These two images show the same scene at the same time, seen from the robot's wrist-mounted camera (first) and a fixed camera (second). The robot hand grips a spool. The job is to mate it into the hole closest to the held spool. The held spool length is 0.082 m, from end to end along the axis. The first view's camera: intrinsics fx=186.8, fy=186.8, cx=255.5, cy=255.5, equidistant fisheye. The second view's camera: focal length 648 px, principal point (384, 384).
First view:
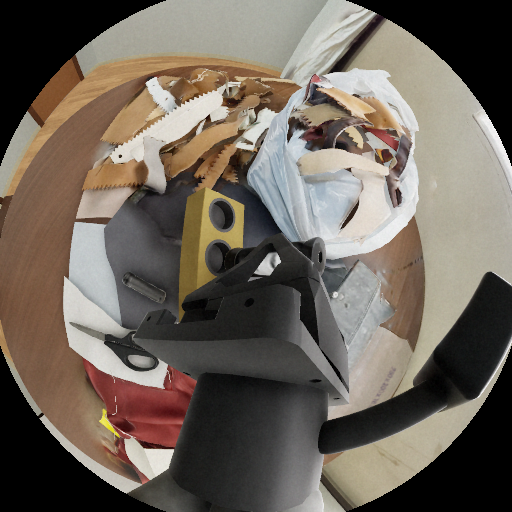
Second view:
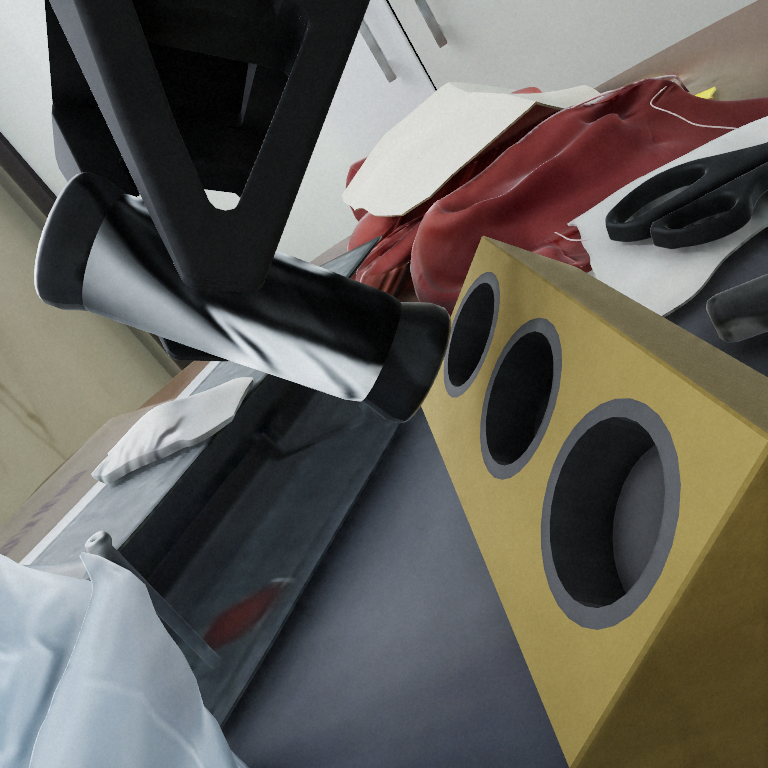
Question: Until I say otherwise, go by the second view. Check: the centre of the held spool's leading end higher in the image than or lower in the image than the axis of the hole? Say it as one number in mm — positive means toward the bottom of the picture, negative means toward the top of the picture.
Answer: -1.3

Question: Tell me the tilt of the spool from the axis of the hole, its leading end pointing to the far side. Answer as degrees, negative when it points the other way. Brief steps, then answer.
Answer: If it were straight, the spool would be seen about 73° from end-on
It's seen about 73° from end-on
Its tail end leans 73 - 73 = 0°
Final answer: 0

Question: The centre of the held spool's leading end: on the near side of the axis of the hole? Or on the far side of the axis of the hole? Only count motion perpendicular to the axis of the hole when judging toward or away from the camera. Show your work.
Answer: The second view: leading end at (425, 366), hole at (516, 397)
The first view: leading end at (235, 263), hole at (220, 257)
Let g be the gap along the axis, d the offset away from the second view's camera, and s the offset downward in the second view
s ≈ -1.3 mm
In the second view it looks 22.1 mm out along the axis: 0.91 g + 0.42 d = 22.1
In the first view it looks 6.5 mm across the axis (down is positive): 0.99 d - 0.12 s = 6.5
Solving: g = 21.3 mm, d = 6.4 mm
Final answer: far side

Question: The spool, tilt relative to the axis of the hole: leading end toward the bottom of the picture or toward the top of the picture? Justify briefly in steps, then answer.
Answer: Leading end at (425, 366)
50 mm back along its center line: (216, 290)
If it were straight, that would be at (212, 306)
The difference has a component of 16.7 px toward the top of the picture
At about 4.63 px/mm, that's 16.7 / 4.63 = 3.6 mm
Its tail end leans asin(3.6 / 50) = 4° that way, so its leading end points toward the bottom of the picture
Final answer: down
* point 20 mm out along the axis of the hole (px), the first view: (234, 256)
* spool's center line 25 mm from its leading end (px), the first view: (255, 261)
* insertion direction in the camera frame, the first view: [-0.79, 0.07, 0.61]
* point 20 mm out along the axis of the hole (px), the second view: (437, 375)
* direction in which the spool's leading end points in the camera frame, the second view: [0.92, 0.32, 0.24]
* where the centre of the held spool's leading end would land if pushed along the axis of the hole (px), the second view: (507, 389)
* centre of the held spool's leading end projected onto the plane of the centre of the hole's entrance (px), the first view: (220, 264)
